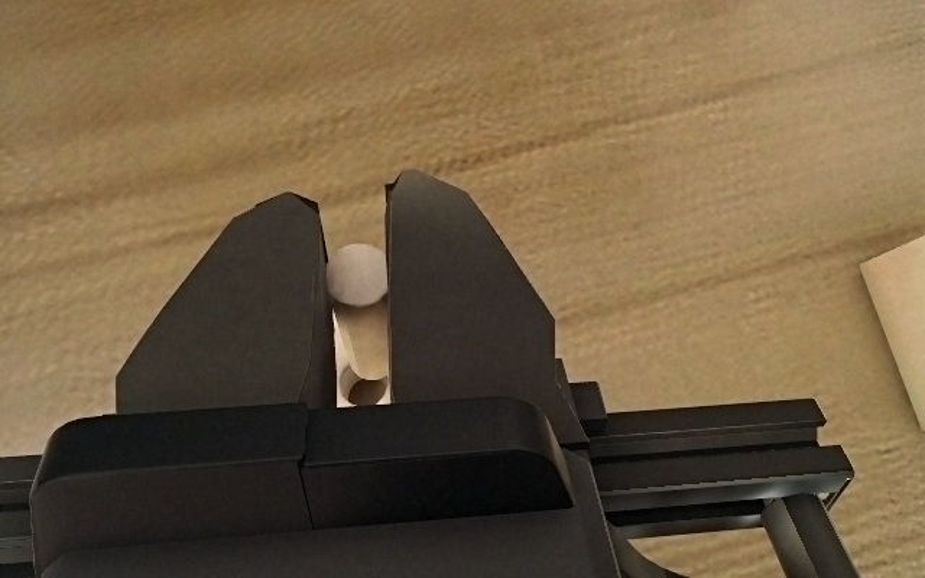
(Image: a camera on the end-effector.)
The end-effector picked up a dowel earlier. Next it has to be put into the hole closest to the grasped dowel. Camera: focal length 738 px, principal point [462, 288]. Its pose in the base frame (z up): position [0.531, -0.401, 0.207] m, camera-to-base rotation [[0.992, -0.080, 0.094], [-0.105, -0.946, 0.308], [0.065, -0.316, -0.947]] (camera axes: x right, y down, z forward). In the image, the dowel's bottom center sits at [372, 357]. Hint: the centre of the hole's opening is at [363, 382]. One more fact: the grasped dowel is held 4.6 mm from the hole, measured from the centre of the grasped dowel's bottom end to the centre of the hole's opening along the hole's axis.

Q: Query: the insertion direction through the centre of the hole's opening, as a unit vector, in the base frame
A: [0.00, 0.00, -1.00]
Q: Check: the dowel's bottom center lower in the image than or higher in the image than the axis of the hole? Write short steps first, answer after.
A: Bottom at [372, 357], hole at [363, 382]
Gap along the axis ≈ 4.6 mm
Pushed straight in, it lands at [374, 362]
Its miss has a component of 20.5 px toward the top of the picture
Scale that way ≈ 4.89 px/mm
Offset = 20.5 / 4.89 = 4.2 mm
Answer: Higher
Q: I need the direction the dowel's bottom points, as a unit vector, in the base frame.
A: [-0.01, -0.01, -1.00]
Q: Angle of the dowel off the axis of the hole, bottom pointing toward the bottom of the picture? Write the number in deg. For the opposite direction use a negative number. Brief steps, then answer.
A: Bottom at [372, 357]
30 mm back along its center line: [364, 312]
If it were straight, that would be at [363, 314]
The difference has a component of 1.9 px toward the top of the picture
At about 6.07 px/mm, that's 1.9 / 6.07 = 0.3 mm
Its top leans asin(0.3 / 30) = 1° that way, so its bottom points toward the bottom of the picture
Answer: 1
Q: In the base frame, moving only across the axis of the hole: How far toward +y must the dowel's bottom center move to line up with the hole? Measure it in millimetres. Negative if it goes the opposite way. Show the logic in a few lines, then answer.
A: Move to the right ≈ -1.9 mm, along [0.99, -0.11, 0.00]
Move toward the bottom of the picture ≈ 4.2 mm, along [-0.11, -0.99, 0.00]
y: -1.9 × -0.11 + 4.2 × -0.99 = -3.9 mm
Answer: -3.9
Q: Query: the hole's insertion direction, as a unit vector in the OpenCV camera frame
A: [-0.06, 0.32, 0.95]
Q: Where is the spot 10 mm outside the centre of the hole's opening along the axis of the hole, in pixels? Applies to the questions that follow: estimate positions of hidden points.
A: [360, 372]
